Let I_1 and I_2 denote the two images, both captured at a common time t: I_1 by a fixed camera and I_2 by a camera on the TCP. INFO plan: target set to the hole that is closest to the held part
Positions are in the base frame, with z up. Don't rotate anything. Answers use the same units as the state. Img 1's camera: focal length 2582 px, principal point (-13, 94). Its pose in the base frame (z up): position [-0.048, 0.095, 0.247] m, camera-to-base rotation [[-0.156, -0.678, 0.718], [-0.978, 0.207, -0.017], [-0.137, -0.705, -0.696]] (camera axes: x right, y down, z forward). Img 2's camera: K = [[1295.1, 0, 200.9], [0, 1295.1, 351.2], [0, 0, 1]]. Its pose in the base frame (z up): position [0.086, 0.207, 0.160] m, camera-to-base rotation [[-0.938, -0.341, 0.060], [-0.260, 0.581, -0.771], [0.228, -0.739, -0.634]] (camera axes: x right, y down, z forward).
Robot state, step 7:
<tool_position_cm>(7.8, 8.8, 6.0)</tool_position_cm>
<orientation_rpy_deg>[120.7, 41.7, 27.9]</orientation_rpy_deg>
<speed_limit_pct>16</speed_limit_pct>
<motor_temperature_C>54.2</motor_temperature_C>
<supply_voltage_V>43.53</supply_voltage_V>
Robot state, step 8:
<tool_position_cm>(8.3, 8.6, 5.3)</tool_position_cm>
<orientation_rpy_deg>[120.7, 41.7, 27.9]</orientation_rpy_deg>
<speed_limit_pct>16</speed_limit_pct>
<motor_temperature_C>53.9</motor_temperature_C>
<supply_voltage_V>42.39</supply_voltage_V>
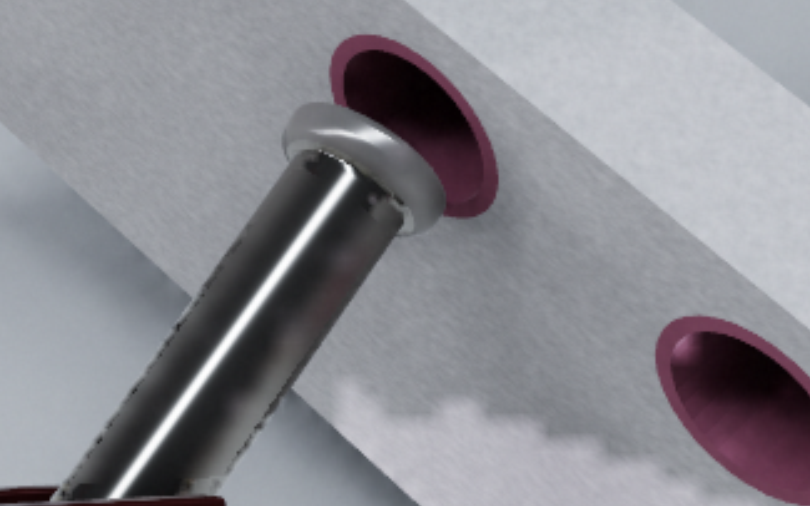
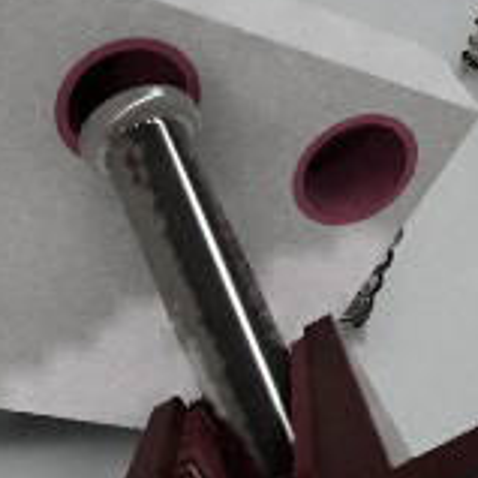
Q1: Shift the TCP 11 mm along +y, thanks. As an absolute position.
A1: (8.3, 9.7, 5.3)
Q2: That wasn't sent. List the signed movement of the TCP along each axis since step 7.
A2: (0.5, -0.2, -0.7)
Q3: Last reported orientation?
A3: [120.7, 41.7, 27.9]
